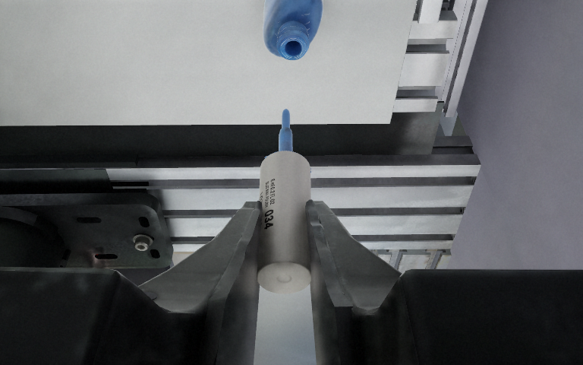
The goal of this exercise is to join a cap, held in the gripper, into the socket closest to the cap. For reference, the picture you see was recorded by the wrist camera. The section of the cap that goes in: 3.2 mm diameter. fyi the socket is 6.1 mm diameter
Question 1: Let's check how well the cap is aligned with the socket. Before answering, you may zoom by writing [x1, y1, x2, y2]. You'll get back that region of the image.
[210, 10, 380, 180]
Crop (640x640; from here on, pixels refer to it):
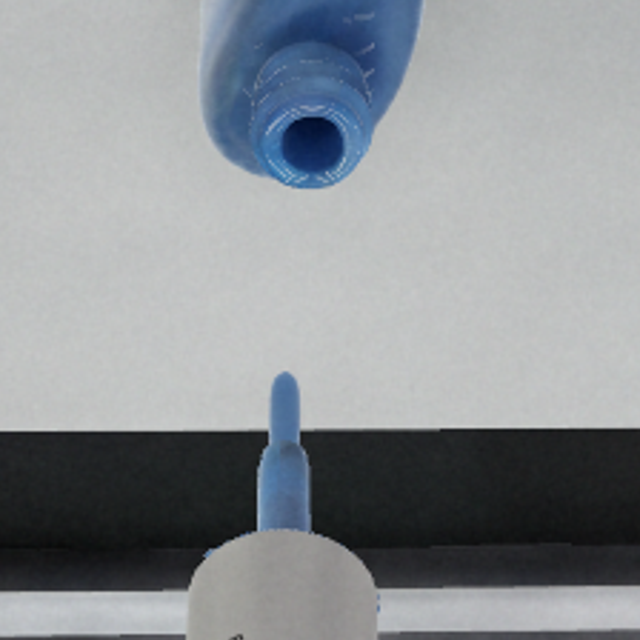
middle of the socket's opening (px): [312, 145]
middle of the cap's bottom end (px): [285, 376]
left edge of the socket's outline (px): [281, 145]
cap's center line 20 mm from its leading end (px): [283, 500]
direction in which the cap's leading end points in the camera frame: [0.00, -0.68, 0.73]
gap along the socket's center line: 18.5 mm
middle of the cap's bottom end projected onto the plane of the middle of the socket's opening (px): [284, 272]

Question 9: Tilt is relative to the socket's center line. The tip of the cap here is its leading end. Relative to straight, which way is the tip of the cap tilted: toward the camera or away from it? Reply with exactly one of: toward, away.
away

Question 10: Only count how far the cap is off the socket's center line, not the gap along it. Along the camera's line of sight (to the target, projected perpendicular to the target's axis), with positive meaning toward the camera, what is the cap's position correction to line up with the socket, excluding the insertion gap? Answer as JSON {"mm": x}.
{"mm": 15.3}

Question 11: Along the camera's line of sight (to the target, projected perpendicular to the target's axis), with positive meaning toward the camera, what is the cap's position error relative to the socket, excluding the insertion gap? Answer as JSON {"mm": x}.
{"mm": -15.3}
